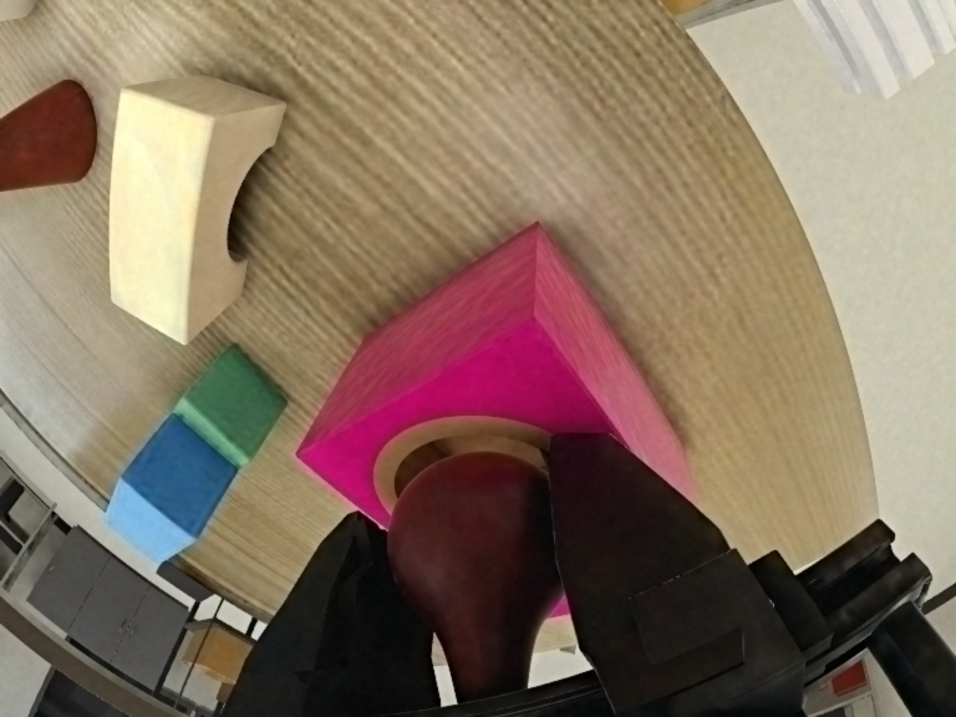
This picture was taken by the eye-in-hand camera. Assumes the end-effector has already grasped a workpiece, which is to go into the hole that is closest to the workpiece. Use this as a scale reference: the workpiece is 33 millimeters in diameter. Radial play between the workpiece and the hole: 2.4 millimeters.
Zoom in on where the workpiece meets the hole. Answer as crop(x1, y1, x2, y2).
crop(280, 297, 700, 717)
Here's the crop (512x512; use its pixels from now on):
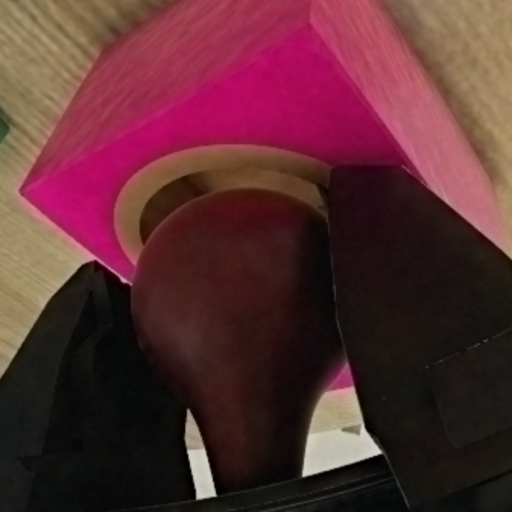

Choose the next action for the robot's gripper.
Swing the workpiece's back end 8° left and 12° farther from the camera, pivoting on its leading end. Move the workpiece 3 mm farther from the camera. Then guide it straight in.

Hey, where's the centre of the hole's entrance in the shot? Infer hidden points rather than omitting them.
(251, 249)

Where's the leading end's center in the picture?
(245, 258)

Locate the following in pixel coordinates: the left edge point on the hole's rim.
(139, 230)

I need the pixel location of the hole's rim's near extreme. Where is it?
(264, 169)

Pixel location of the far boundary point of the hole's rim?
(242, 306)

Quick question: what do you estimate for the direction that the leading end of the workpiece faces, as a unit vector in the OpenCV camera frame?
[-0.03, -0.41, 0.91]

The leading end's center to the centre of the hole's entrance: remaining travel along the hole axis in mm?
4 mm

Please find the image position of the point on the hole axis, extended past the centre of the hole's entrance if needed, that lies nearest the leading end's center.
(248, 270)

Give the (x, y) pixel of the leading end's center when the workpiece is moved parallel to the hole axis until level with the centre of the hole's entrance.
(248, 237)
